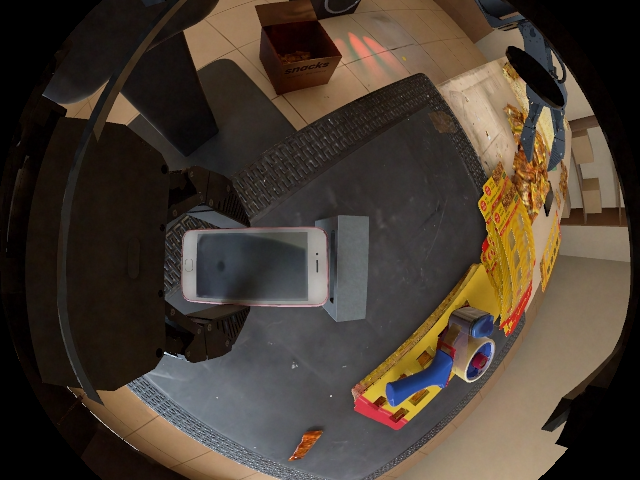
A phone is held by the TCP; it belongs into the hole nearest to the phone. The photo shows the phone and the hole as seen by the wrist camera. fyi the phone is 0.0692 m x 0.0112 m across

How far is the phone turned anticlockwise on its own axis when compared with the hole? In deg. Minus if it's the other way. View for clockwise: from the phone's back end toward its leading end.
10
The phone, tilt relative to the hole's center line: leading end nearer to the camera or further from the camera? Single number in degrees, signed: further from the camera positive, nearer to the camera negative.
-12
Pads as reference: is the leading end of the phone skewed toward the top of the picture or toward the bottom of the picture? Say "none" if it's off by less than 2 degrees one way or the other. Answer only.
none
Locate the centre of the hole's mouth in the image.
(332, 267)
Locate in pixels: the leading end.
(328, 266)
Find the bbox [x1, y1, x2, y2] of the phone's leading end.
[327, 232, 329, 299]
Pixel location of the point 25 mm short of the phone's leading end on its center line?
(299, 266)
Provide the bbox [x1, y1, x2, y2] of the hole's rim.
[329, 230, 334, 304]
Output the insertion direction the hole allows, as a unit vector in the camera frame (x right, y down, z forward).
[0.97, 0.01, 0.25]
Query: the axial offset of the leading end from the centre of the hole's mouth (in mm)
9.5
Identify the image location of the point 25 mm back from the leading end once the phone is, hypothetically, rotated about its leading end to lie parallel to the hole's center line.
(300, 266)
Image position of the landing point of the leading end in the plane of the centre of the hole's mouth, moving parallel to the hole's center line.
(338, 265)
